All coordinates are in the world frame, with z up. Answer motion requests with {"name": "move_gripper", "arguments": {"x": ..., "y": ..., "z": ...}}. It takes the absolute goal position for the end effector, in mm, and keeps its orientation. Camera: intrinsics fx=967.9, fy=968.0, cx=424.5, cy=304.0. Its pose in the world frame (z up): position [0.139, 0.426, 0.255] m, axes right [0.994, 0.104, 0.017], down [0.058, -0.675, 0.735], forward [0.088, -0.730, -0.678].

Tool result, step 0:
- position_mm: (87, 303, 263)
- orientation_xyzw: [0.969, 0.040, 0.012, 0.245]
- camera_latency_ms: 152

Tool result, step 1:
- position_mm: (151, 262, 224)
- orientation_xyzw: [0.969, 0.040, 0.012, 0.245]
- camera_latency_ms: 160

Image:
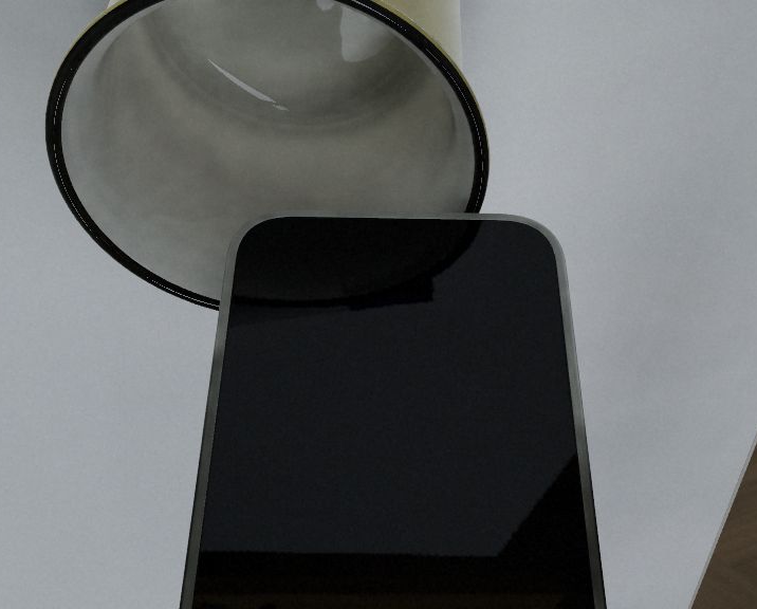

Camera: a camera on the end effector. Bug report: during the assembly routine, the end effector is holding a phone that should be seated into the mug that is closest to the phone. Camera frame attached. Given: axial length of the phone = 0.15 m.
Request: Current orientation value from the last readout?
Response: [0.969, 0.040, 0.012, 0.245]
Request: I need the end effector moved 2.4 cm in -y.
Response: {"name": "move_gripper", "arguments": {"x": 151, "y": 238, "z": 224}}
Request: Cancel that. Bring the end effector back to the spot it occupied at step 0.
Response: {"name": "move_gripper", "arguments": {"x": 87, "y": 303, "z": 263}}
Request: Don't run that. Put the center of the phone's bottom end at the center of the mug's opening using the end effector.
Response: {"name": "move_gripper", "arguments": {"x": 122, "y": 272, "z": 222}}
